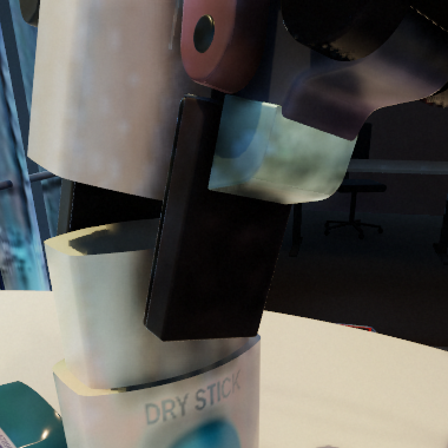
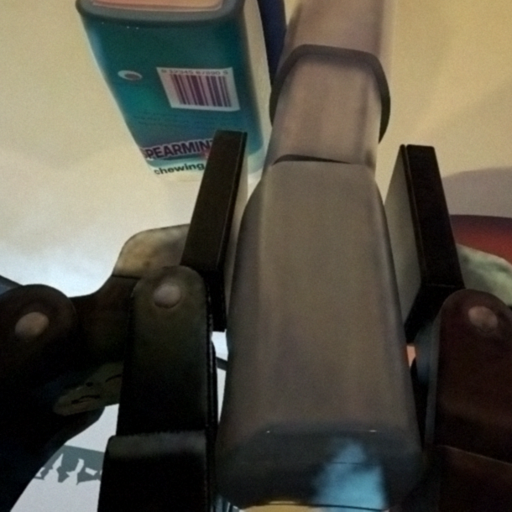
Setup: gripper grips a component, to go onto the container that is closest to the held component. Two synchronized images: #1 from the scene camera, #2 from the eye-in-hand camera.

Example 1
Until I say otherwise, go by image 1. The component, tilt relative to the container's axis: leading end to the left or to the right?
left

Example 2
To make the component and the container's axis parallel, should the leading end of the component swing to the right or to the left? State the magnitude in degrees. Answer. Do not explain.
right, 16°

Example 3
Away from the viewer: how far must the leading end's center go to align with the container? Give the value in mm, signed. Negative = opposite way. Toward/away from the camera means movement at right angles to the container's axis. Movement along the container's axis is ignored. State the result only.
-1
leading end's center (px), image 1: (160, 186)
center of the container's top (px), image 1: (153, 231)
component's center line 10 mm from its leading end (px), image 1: (170, 131)
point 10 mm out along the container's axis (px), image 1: (148, 178)
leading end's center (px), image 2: (310, 243)
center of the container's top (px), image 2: (313, 211)
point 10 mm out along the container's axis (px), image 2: (306, 254)
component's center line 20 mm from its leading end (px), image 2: (312, 335)
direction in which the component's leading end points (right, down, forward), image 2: [0.01, -0.70, 0.71]
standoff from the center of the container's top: 8 mm
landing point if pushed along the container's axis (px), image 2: (316, 207)
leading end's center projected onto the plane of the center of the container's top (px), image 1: (163, 230)

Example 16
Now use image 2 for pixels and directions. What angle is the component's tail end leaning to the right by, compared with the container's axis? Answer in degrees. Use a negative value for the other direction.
8

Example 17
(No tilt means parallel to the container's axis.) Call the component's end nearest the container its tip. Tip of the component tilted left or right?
Left
